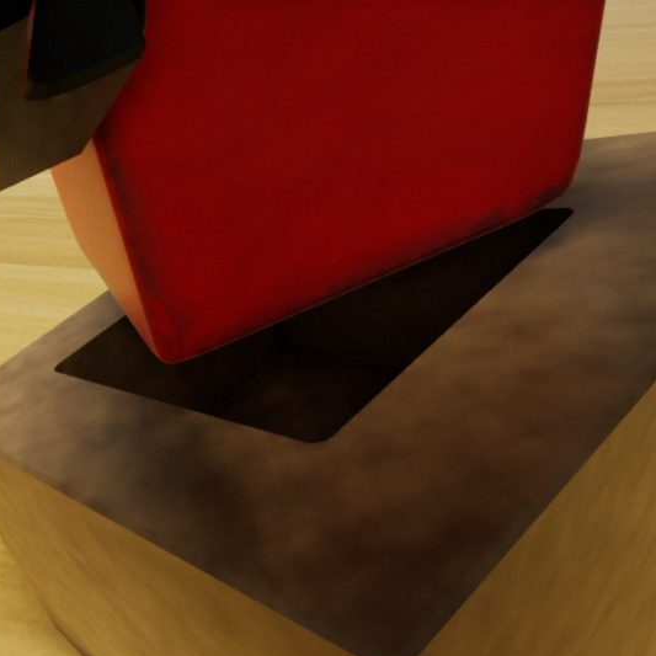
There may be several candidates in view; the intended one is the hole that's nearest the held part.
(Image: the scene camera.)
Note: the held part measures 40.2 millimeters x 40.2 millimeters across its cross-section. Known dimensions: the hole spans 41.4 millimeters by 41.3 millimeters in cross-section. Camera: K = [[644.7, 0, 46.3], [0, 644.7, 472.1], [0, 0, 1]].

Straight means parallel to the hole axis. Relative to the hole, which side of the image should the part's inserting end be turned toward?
Right

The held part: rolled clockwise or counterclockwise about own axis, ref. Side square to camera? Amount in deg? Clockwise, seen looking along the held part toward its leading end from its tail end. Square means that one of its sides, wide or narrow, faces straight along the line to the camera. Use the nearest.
22° counterclockwise

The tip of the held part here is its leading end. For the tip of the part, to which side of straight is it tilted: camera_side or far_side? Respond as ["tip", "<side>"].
["tip", "far_side"]

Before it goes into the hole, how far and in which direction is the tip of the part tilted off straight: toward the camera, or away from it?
5° away from the camera

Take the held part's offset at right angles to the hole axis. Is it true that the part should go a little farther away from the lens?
No

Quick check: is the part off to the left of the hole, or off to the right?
It's off to the right.

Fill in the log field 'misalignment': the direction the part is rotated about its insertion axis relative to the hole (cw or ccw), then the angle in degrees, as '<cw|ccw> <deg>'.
cw 26

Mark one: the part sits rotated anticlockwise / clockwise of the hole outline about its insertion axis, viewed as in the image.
clockwise
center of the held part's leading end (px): [270, 227]
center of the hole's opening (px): [277, 300]
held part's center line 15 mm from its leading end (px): [250, 89]
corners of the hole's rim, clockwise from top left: [49, 370], [254, 221], [580, 207], [321, 447]
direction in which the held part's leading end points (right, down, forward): [0.35, 0.71, 0.61]

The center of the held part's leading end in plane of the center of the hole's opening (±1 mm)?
no
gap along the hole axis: 6.6 mm
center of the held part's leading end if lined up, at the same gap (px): [265, 246]
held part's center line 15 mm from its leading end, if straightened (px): [239, 90]
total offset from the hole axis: 5.4 mm
